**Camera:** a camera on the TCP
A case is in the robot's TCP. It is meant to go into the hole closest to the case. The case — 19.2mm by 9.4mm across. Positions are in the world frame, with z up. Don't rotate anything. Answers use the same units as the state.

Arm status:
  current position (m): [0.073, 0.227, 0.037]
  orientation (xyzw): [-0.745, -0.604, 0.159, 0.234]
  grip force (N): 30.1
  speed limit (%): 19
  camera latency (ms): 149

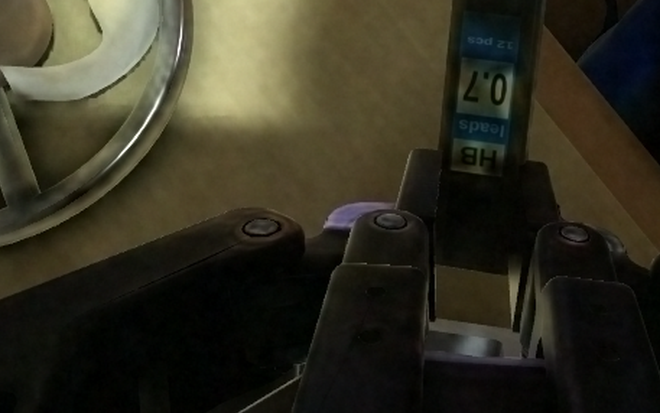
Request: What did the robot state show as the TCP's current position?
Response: [0.073, 0.227, 0.037]
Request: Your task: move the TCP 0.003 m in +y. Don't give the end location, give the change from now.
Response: [0.000, 0.003, 0.000]
